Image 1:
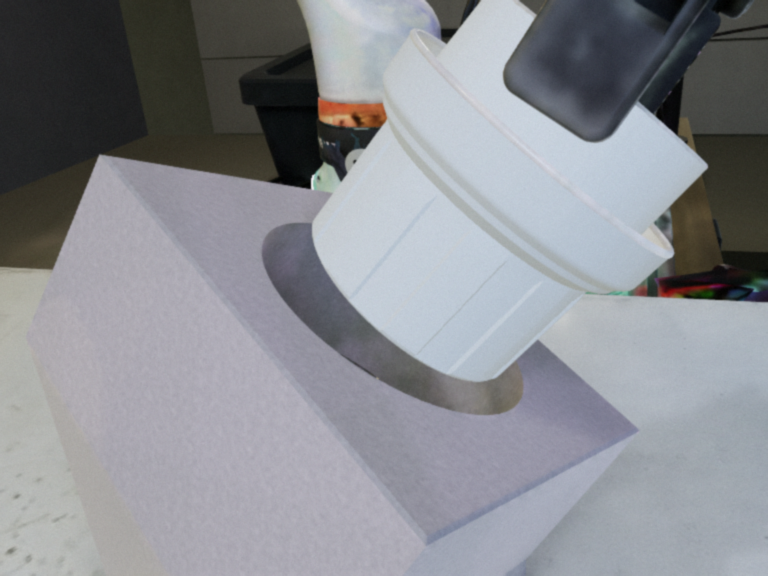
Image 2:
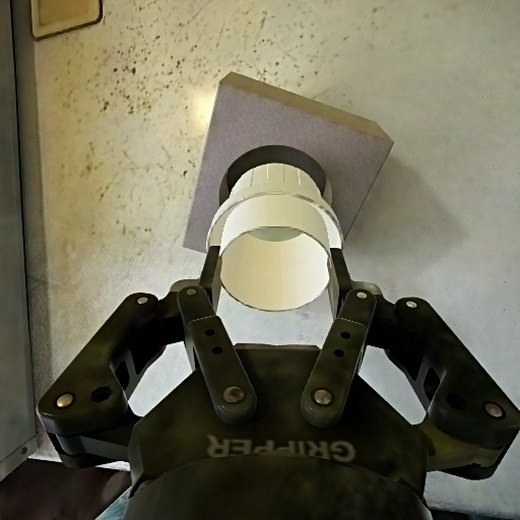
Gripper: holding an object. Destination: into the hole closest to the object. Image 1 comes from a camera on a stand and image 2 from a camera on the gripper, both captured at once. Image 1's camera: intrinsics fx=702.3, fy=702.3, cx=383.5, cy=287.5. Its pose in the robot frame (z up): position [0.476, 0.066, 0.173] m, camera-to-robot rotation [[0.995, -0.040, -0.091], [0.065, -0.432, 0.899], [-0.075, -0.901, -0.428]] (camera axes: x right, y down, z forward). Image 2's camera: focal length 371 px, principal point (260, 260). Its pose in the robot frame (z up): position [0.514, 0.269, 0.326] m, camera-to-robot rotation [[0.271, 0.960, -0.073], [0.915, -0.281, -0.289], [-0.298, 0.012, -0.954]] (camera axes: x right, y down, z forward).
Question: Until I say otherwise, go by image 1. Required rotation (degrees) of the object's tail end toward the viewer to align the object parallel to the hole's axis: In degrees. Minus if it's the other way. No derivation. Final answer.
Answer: 0
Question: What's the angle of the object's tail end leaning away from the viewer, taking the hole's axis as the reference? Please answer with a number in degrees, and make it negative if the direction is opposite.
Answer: 0
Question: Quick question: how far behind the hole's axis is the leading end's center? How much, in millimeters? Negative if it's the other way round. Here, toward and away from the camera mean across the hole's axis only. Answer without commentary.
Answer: 0.3
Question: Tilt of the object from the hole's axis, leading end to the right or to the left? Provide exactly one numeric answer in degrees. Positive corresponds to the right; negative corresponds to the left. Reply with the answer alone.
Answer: -8
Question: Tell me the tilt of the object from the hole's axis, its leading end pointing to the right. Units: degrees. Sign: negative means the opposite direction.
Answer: -8
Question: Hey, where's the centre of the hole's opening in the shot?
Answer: (397, 308)
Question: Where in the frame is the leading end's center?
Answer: (408, 293)
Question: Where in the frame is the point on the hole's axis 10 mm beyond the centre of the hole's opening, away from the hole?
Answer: (418, 276)
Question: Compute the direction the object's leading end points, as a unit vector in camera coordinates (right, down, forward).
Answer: [-0.60, 0.70, 0.37]
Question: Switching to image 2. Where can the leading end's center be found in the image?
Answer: (275, 204)
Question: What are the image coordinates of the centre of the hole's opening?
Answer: (274, 201)
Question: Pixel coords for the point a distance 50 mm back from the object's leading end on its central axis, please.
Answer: (274, 254)
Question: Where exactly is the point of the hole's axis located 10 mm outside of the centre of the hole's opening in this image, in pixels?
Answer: (274, 208)
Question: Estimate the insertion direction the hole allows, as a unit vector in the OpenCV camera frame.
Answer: [0.06, -0.53, 0.84]
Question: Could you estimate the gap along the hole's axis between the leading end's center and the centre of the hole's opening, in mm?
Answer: 4.7 mm
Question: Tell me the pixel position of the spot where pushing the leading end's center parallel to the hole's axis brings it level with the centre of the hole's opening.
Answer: (275, 201)
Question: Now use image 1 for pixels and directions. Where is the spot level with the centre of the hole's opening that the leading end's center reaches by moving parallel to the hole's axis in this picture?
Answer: (398, 308)
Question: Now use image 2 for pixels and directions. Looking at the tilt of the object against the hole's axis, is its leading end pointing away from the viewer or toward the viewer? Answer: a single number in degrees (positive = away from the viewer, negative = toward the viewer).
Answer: -8
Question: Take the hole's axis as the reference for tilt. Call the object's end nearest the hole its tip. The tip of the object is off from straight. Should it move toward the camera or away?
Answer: away
